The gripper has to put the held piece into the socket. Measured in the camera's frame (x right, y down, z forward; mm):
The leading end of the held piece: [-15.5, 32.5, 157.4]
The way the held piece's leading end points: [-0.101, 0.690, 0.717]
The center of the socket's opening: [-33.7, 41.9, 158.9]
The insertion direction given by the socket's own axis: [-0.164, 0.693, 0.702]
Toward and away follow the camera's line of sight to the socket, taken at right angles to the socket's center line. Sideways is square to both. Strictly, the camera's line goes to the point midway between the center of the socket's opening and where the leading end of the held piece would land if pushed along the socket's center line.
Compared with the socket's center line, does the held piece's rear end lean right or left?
Left
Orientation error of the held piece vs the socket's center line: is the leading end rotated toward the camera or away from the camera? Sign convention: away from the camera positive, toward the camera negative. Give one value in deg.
1
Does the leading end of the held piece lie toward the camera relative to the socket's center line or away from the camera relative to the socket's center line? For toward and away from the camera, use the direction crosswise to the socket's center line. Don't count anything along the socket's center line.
Away
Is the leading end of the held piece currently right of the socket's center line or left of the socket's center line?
Right
